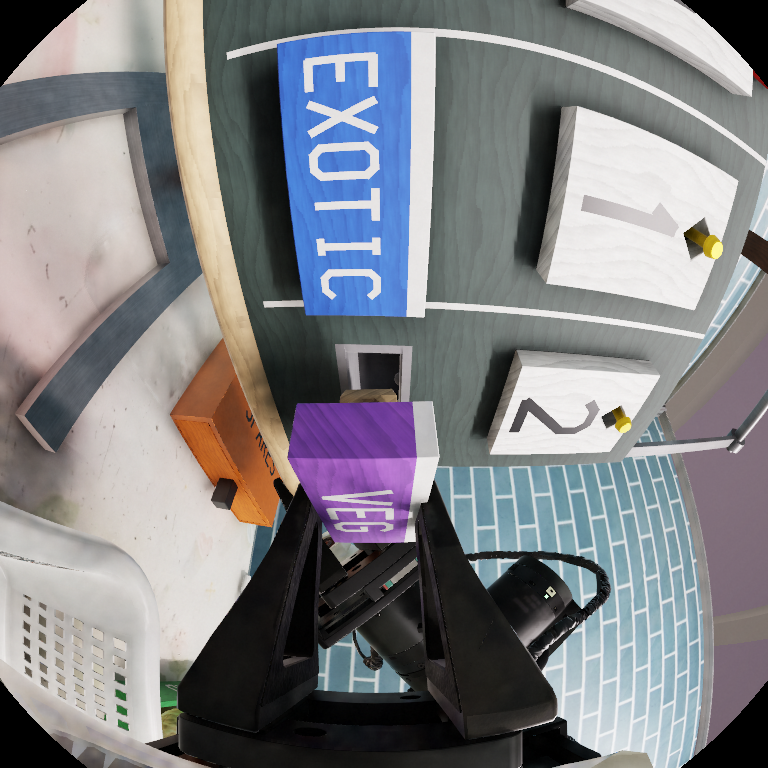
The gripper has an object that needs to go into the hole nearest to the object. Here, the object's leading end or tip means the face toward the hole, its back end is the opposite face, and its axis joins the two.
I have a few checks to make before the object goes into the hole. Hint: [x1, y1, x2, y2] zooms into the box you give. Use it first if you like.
[180, 280, 480, 580]
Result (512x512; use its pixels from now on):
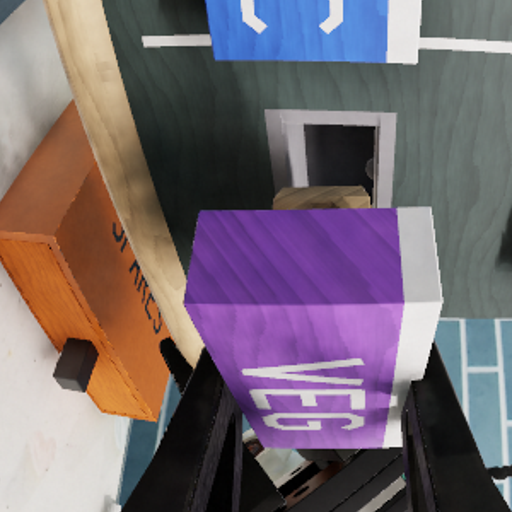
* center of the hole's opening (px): (333, 194)
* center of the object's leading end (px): (326, 241)
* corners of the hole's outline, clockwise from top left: (283, 124), (378, 127), (373, 252), (297, 248)
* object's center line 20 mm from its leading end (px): (325, 324)
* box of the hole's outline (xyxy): [283, 124, 378, 252]
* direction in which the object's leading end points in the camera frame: [-0.01, -0.75, 0.66]
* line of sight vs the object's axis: 55°
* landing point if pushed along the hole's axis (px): (332, 189)
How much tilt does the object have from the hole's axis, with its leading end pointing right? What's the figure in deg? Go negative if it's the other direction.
-5
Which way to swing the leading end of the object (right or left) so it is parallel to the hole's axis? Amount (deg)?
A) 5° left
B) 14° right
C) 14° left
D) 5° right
D
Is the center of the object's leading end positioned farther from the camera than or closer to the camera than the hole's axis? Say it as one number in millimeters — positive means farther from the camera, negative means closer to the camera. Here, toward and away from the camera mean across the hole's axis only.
-2
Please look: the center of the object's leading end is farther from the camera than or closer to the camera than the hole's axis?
closer
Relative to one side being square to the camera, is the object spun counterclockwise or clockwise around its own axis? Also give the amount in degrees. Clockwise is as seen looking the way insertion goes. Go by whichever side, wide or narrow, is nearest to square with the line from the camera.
3° counterclockwise
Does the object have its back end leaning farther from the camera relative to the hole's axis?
yes
